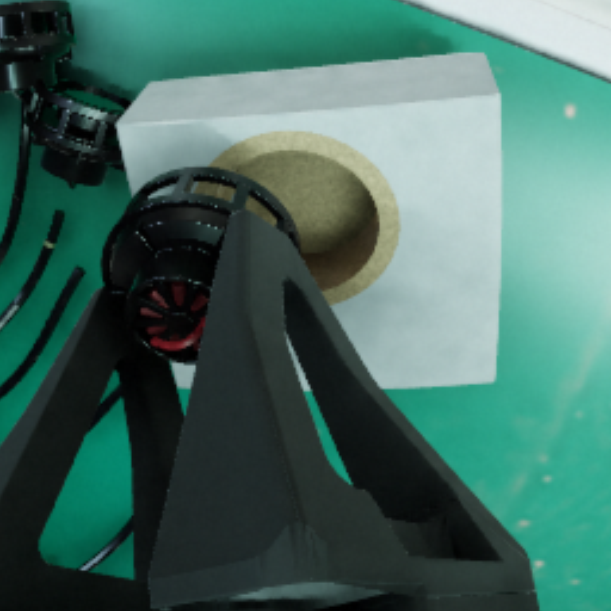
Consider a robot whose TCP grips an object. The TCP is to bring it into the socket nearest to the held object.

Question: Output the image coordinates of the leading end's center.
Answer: (210, 245)
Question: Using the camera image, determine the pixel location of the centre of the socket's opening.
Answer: (294, 226)
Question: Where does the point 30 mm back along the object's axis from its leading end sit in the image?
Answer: (174, 337)
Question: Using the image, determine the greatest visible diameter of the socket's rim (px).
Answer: 169 px
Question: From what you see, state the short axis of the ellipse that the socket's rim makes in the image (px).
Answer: 142 px
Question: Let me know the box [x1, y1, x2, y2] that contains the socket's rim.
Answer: [210, 150, 378, 293]
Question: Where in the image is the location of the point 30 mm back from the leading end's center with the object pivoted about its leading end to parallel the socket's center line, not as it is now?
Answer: (172, 333)
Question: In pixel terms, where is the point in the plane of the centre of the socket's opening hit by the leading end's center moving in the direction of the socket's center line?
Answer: (230, 194)
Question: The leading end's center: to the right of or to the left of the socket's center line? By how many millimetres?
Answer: left, 16.6 mm
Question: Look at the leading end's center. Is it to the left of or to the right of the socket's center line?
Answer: left
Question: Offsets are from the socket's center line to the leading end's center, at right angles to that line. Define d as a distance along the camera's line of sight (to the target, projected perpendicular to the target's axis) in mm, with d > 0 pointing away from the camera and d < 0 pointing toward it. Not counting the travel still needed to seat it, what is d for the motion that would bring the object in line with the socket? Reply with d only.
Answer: 3.5
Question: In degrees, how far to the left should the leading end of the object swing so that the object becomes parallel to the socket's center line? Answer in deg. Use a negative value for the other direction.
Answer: -1
